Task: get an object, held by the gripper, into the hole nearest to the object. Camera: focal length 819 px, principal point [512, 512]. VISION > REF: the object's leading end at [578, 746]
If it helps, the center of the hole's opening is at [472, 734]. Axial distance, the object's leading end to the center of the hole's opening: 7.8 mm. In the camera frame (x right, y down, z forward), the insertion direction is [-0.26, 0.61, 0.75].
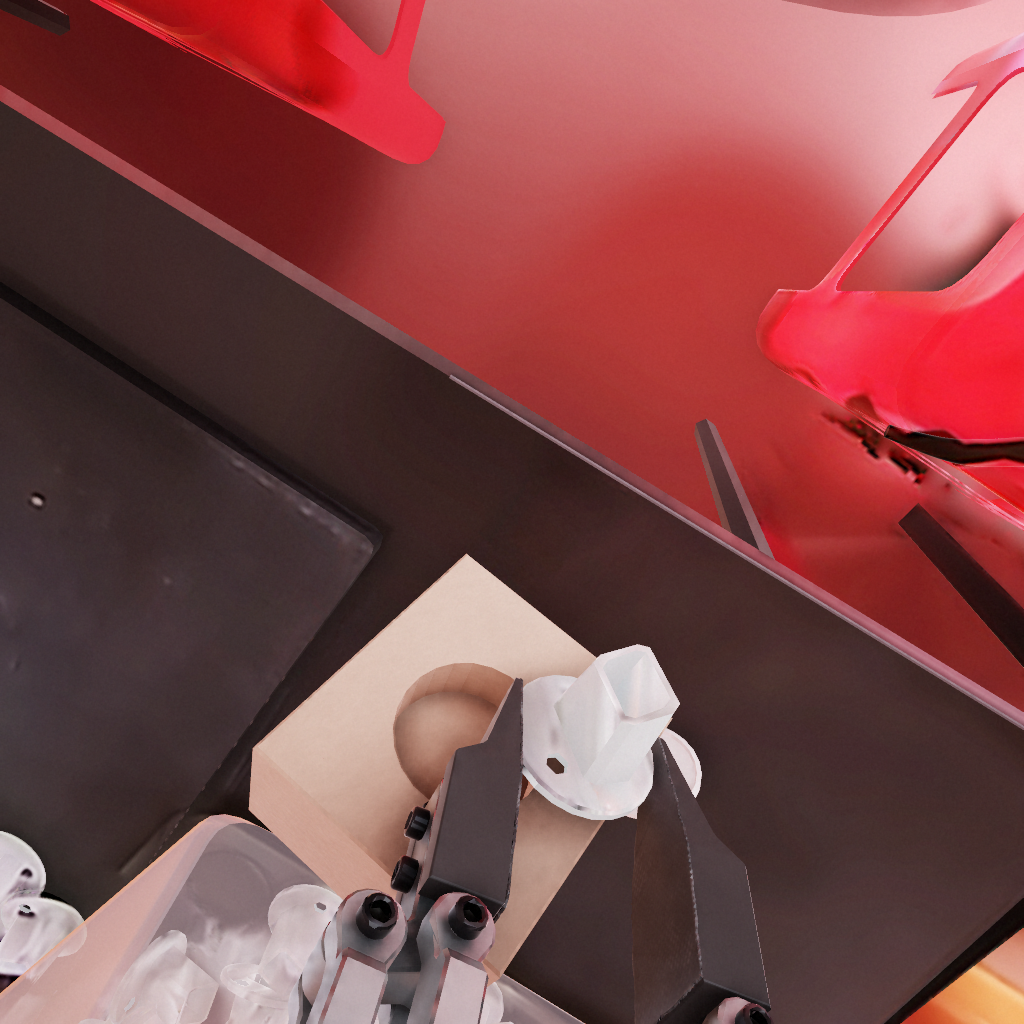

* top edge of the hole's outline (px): [474, 663]
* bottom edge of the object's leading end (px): [591, 820]
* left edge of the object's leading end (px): [505, 730]
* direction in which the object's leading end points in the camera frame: [-0.40, 0.72, 0.57]
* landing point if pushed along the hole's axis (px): [567, 760]
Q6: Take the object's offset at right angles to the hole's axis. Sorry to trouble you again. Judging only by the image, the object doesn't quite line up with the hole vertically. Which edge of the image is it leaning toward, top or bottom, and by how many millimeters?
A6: Bottom, 4 mm
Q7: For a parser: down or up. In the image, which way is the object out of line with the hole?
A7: down
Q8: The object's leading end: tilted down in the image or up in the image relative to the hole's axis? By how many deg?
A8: down, 11.7 degrees
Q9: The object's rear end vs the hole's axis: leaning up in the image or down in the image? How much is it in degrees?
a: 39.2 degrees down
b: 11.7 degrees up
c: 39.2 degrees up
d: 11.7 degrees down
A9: b
